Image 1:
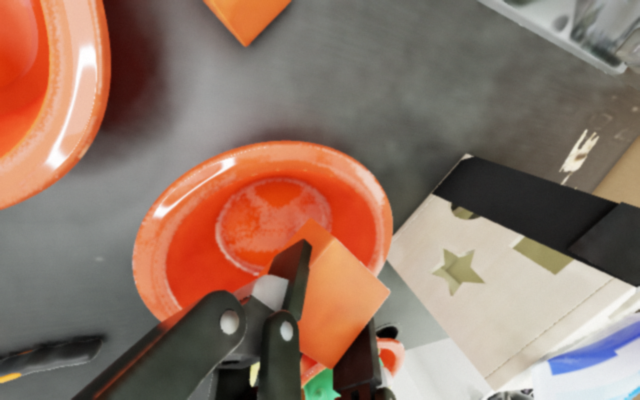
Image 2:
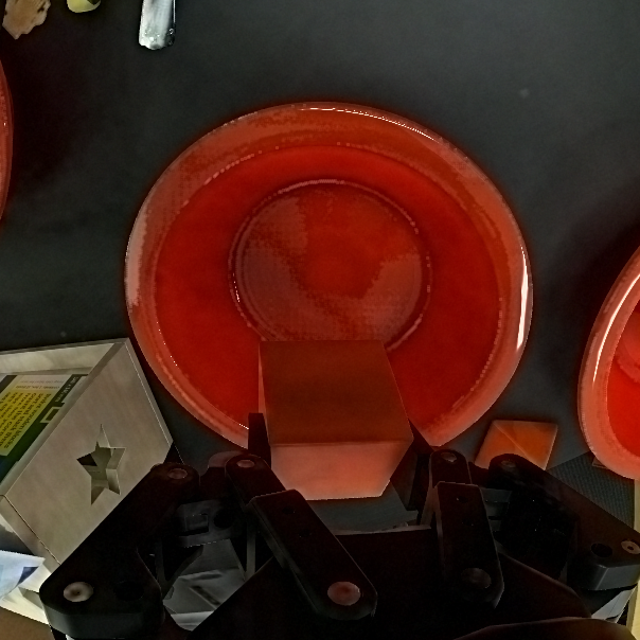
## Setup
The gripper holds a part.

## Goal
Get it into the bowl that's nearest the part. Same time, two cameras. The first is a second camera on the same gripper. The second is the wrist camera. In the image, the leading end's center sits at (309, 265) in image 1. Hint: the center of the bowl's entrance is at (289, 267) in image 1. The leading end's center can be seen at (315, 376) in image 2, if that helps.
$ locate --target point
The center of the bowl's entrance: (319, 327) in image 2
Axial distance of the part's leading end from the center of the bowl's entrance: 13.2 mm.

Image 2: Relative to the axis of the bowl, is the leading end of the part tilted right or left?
left
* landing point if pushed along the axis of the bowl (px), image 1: (304, 252)
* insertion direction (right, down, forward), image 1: [-0.31, -0.46, 0.83]
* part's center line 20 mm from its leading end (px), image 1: (320, 280)
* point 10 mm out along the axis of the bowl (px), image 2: (316, 340)
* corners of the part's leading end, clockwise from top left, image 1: (310, 216), (353, 258), (308, 312), (257, 274)
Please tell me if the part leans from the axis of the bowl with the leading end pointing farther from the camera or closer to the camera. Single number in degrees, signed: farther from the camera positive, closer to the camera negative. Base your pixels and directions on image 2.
-15
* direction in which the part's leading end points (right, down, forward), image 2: [0.01, -0.78, 0.63]
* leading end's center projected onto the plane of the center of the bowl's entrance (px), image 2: (318, 358)
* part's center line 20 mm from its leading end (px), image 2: (320, 418)
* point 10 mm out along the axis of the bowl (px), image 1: (292, 277)
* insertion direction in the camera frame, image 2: [0.25, -0.57, 0.78]
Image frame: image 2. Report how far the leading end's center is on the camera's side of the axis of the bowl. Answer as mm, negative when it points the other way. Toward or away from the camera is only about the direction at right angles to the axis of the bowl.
-15
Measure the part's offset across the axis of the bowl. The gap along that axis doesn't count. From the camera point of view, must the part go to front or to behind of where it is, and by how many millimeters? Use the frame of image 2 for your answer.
To front, 15 mm
